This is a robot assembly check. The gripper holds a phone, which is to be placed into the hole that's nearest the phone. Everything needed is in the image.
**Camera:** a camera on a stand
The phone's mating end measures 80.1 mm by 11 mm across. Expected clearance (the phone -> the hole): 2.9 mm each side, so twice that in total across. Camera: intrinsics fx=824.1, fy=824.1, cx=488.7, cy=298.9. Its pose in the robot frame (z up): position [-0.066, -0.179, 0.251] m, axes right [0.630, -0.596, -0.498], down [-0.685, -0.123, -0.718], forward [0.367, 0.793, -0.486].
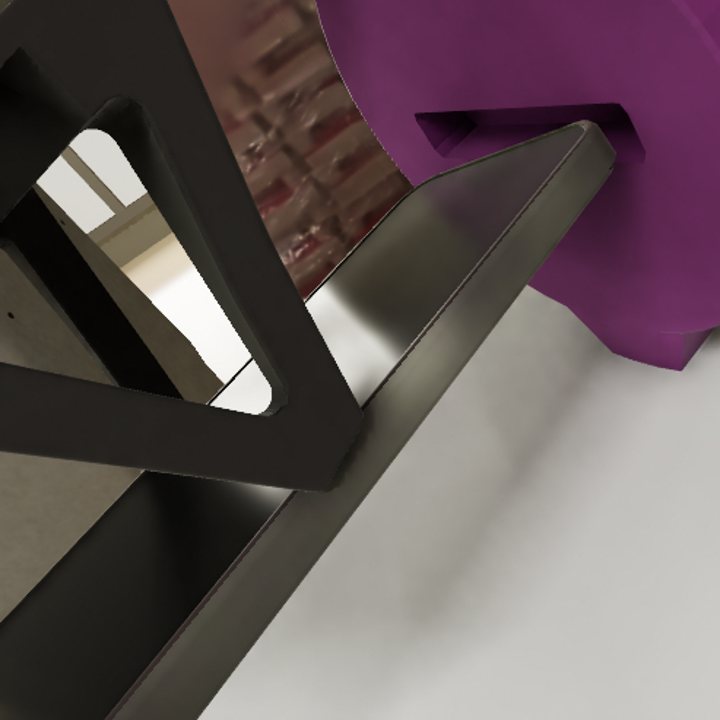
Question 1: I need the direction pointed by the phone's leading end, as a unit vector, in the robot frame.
[0.99, 0.17, -0.02]
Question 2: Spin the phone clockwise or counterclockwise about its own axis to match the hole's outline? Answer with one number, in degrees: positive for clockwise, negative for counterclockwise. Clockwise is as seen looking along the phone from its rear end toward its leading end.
10.1
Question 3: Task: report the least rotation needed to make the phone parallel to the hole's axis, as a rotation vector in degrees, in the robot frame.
[0, -1, -10]
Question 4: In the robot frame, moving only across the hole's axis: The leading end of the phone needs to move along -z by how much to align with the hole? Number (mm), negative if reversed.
-5
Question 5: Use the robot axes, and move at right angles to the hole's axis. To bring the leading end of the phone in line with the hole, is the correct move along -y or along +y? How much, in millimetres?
+y, 1 mm
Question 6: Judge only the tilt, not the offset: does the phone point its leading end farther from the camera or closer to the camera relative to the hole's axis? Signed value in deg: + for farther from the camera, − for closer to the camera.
9.2
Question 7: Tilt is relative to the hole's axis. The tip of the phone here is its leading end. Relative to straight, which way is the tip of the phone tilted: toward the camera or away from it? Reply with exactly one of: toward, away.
away
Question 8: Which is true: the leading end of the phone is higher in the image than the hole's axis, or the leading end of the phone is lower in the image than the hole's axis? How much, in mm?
lower, 5 mm
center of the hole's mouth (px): (515, 134)
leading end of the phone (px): (512, 163)
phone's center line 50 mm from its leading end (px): (400, 292)
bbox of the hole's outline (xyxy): [411, 102, 651, 163]
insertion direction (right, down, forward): [0.63, -0.69, 0.37]
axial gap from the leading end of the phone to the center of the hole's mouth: 6 mm
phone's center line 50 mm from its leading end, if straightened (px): (383, 293)
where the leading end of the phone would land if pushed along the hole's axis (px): (526, 148)
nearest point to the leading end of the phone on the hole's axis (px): (500, 149)
